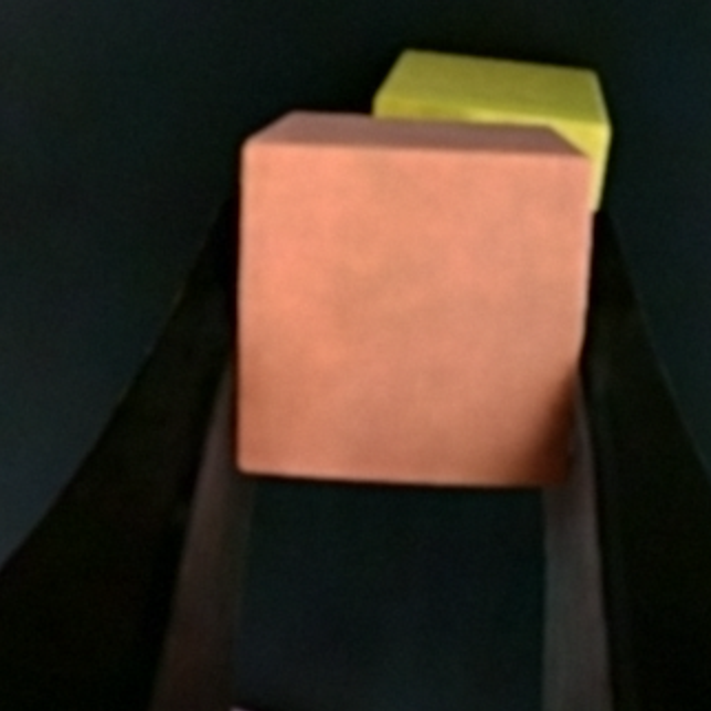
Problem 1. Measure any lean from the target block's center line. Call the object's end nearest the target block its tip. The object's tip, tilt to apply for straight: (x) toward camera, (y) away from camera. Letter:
x
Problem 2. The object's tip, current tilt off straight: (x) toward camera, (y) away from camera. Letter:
y
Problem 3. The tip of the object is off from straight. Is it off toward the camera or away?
away
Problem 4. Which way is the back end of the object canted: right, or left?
It's canted right.
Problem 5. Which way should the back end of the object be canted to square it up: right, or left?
It should be canted left.
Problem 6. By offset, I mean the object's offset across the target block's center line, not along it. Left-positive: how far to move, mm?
-7.5 mm
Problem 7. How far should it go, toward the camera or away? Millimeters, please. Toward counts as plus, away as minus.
-1.2 mm
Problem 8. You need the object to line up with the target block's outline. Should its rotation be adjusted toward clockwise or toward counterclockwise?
It should be adjusted toward clockwise.
